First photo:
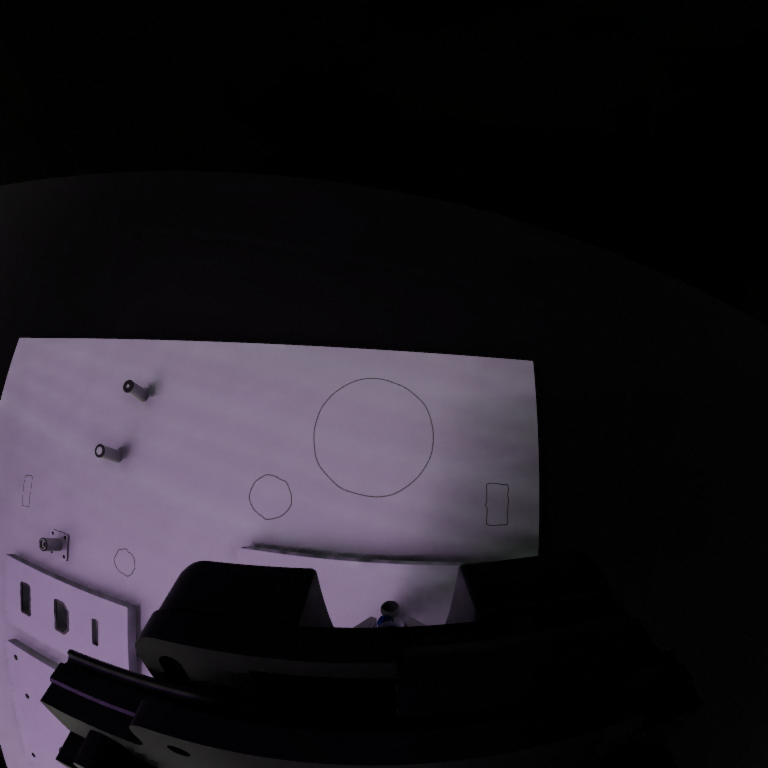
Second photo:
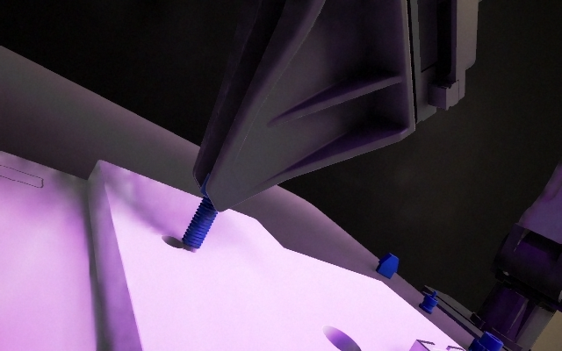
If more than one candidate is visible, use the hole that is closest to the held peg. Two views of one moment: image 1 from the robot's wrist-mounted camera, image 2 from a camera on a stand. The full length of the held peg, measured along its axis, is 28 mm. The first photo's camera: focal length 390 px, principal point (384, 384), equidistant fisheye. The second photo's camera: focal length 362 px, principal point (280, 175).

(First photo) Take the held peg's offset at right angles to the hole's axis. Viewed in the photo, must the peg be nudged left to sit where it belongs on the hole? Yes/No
No
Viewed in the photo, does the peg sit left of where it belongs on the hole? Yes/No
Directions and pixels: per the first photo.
Yes
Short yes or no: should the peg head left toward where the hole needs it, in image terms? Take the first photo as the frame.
No
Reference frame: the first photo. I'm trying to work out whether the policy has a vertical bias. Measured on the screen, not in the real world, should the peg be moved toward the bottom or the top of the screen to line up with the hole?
Top
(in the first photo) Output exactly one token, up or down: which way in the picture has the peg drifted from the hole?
down
